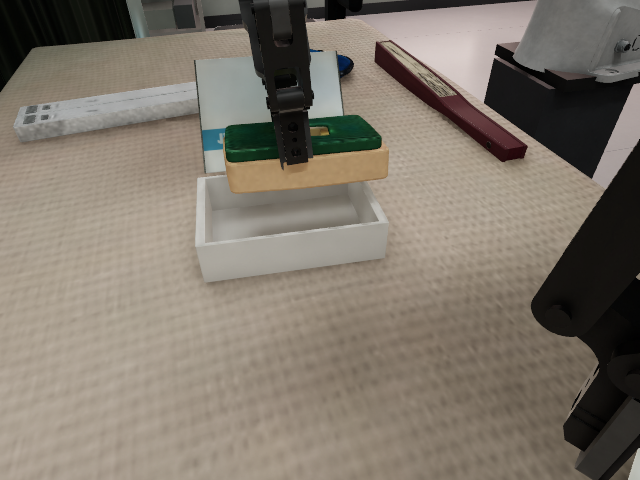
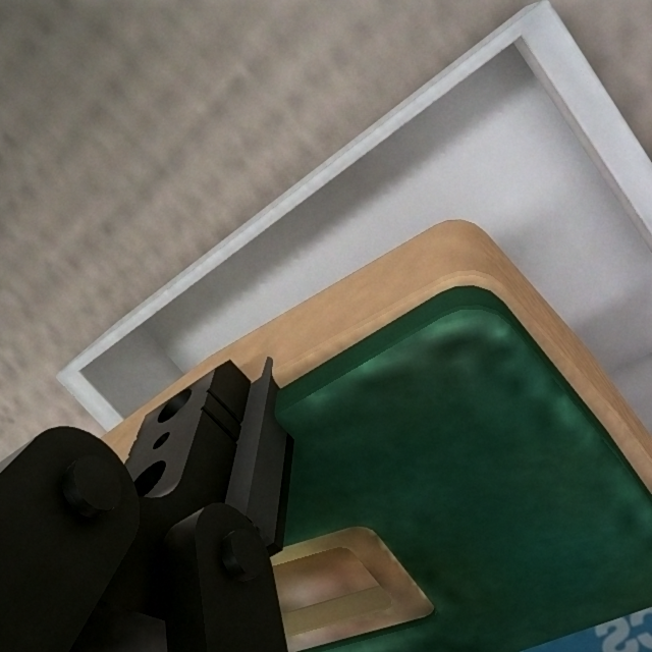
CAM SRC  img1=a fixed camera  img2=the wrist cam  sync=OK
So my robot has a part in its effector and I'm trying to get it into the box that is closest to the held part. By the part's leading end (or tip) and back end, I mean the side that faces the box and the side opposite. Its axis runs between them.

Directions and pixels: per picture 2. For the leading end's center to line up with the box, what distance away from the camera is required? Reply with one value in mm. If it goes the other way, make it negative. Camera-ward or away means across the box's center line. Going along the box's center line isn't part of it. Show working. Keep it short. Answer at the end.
Picture 2: leading end at (325, 472), box at (384, 382)
Picture 1: leading end at (303, 170), box at (286, 197)
Let g be the gap along the axis, d the offset away from picture 2's camera, and s the offset to the right in picture 2
s ≈ -7.4 mm
In picture 2 it looks 20.5 mm out along the axis: 0.47 g + 0.88 d + 0.04 s = 20.5
In picture 1 it looks 19.5 mm out along the axis: 0.83 g + 0.4 d + 0.39 s = 19.5
Solving: g = 21.0 mm, d = 12.4 mm
Answer: -12.4
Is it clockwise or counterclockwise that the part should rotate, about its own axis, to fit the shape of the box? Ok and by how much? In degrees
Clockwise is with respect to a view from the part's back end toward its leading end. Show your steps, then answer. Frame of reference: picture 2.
Across its leading end, its midline runs from (134, 574) to (583, 335)
Matched to the box, that would run from (137, 576) to (581, 332)
So it's rolled about 1° clockwise
Answer: Counterclockwise, 1°
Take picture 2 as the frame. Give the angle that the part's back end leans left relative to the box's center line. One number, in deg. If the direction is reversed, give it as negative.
-7
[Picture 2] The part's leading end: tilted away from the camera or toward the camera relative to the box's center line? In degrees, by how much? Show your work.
Leading end at (325, 472)
30 mm back along its center line: (311, 597)
If it were straight, that would be at (294, 579)
The difference has a component of 14.5 px away from the camera
At about 4.52 px/mm, that's 14.5 / 4.52 = 3.2 mm
Its back end leans asin(3.2 / 30) = 6° that way, so its leading end points toward the camera
Answer: Toward, 6°
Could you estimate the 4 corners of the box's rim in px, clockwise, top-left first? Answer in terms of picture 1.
(206, 177), (351, 162), (379, 221), (204, 242)
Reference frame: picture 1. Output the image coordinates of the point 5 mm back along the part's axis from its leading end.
(302, 163)
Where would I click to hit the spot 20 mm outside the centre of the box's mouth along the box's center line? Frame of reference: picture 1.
(284, 175)
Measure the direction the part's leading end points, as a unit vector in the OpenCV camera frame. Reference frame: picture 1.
[0.04, 0.86, 0.51]
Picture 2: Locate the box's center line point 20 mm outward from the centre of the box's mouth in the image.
(374, 429)
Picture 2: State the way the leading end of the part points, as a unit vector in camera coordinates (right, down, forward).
[0.08, -0.51, 0.86]
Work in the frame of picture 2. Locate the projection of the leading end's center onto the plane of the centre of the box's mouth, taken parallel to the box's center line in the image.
(341, 419)
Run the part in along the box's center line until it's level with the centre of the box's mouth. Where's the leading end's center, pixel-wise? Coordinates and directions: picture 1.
(304, 193)
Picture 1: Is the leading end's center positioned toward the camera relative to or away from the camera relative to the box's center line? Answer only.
Away
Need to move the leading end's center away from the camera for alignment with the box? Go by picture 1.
No
